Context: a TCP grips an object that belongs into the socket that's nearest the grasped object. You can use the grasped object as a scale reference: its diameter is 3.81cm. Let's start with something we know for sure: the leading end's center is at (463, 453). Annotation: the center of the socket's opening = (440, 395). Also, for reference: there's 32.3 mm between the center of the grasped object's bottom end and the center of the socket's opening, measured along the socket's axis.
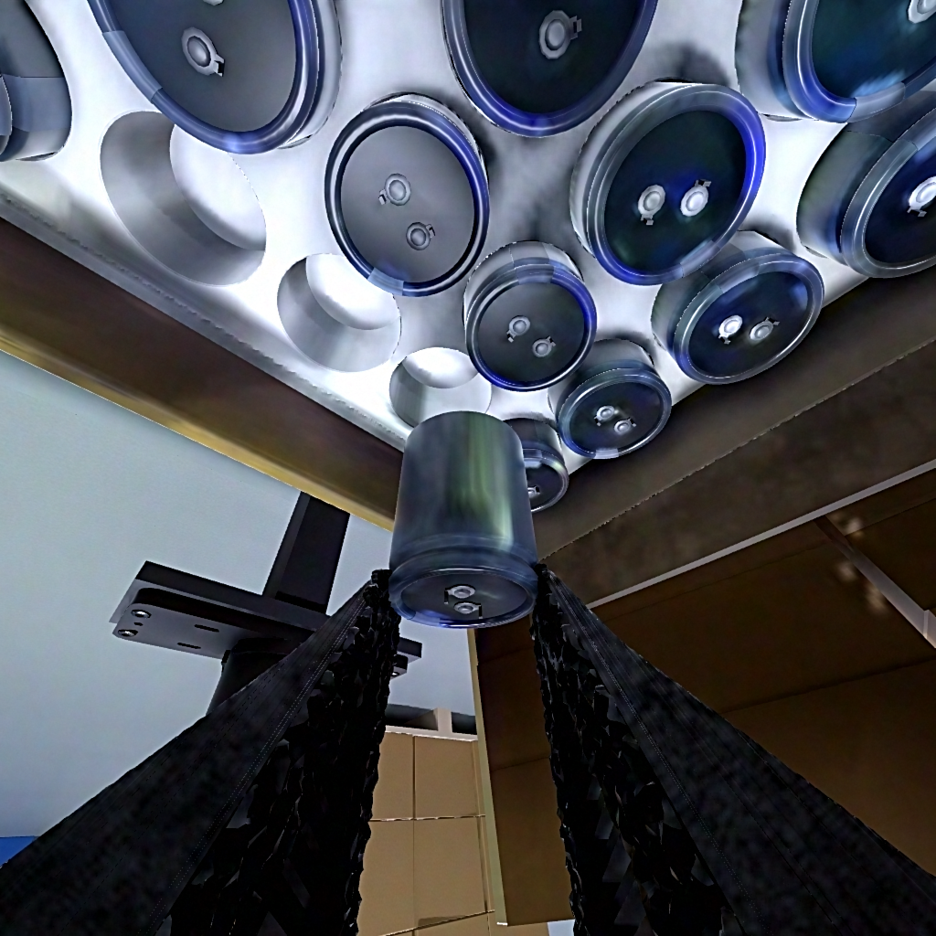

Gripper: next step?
Swing the object's tail end 4 degrees toward the camera, pivoting on its leading end. Move the object 8 mm left. Then push it straight in.
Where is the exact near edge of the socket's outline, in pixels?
(440, 347)
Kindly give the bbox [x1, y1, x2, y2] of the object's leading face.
[404, 408, 521, 488]
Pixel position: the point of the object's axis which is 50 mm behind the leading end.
(463, 603)
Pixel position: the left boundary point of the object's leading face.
(404, 451)
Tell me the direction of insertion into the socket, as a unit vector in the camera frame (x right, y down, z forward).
[-0.02, -0.71, 0.70]
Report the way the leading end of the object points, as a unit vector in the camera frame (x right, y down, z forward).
[-0.01, -0.76, 0.65]
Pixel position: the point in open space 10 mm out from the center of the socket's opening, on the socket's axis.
(439, 411)
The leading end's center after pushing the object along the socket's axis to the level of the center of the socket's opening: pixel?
(462, 395)
